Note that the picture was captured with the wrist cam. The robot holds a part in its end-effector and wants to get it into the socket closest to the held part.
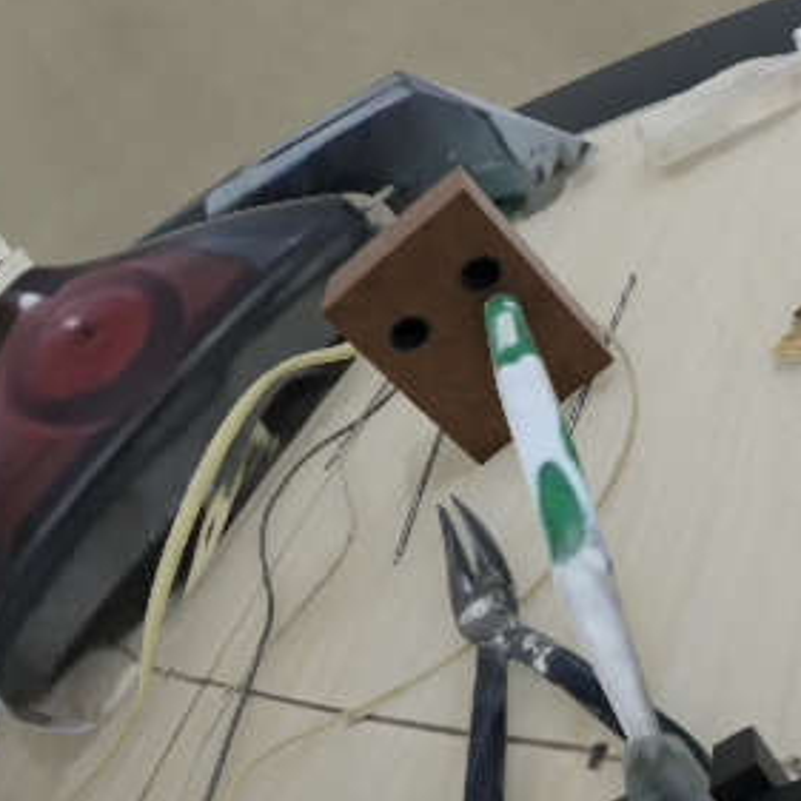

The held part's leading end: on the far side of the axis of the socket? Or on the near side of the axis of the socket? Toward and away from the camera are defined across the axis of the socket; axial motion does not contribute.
Far side
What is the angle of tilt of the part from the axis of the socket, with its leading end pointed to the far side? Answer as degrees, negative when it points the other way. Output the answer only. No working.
-5
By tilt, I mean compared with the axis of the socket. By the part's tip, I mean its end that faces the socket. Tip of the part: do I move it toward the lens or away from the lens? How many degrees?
Away from the lens, 5°
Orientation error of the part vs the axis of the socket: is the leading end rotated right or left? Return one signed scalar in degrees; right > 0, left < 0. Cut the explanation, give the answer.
-1
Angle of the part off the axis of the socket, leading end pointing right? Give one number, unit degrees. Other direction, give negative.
-1
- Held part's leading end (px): (500, 307)
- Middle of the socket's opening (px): (480, 274)
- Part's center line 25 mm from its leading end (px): (512, 346)
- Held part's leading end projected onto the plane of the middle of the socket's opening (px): (497, 294)
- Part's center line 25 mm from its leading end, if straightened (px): (509, 340)
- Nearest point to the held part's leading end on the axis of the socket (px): (483, 286)
